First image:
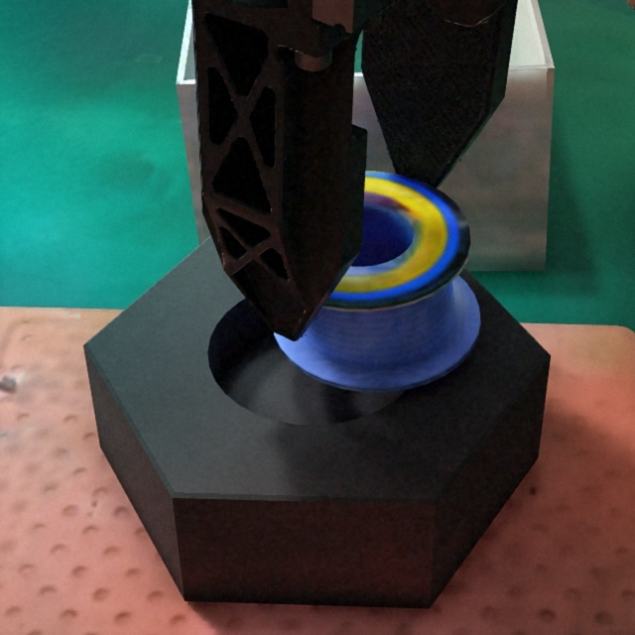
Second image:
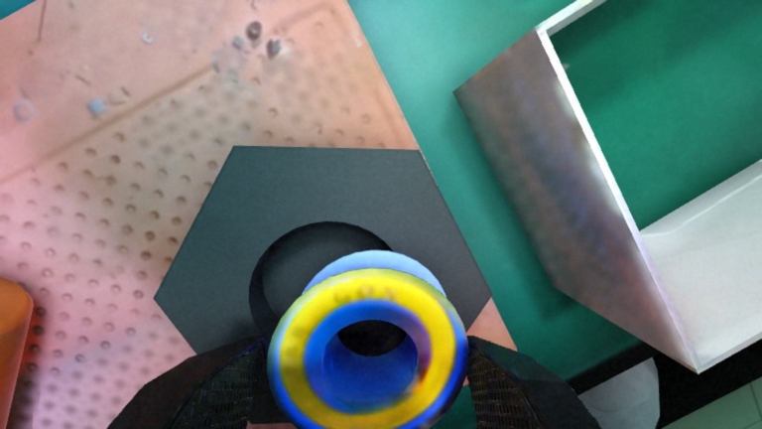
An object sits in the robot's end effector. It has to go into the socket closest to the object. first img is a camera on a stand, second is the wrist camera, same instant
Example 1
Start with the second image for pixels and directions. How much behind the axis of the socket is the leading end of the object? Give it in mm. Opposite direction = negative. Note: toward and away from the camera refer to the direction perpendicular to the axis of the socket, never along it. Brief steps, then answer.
The second image: leading end at (373,322), socket at (329,297)
The first image: leading end at (376,320), socket at (315,348)
Let g be the gap along the axis, d the offset away from the second image's camera, and s the offset to the right in the second image
s ≈ 12.4 mm
In the second image it looks 5.1 mm out along the axis: 0.43 g + 0.89 d - 0.13 s = 5.1
In the first image it looks 5.4 mm out along the axis: 0.75 g - 0.38 d + 0.54 s = 5.4
Solving: g = 1.7 mm, d = 6.7 mm
Answer: 6.7
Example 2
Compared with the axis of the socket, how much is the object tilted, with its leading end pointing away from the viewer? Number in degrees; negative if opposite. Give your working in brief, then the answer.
If it were straight, the object would be seen about 30° from end-on
It's seen about 28° from end-on
Its tail end leans 30 - 28 = 2° toward the viewer, so its leading end points away from the viewer
Answer: 2
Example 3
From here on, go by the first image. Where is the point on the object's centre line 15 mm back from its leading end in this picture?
(375,262)
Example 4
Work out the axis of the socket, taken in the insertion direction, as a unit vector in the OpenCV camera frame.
[0.02, 0.77, 0.64]
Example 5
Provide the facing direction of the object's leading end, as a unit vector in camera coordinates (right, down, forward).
[0.04, 0.77, 0.64]
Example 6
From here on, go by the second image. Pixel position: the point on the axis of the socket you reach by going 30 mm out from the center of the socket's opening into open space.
(317,366)
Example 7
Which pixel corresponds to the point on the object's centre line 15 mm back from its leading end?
(375,354)
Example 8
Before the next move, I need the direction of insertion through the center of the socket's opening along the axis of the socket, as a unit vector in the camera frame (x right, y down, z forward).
[-0.07, -0.20, 0.98]
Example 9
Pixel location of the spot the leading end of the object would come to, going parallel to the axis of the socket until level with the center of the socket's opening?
(372,319)
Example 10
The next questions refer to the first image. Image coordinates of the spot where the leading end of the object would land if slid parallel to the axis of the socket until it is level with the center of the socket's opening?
(376,326)
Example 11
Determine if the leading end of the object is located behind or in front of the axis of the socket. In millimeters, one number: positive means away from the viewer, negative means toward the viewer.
6.6
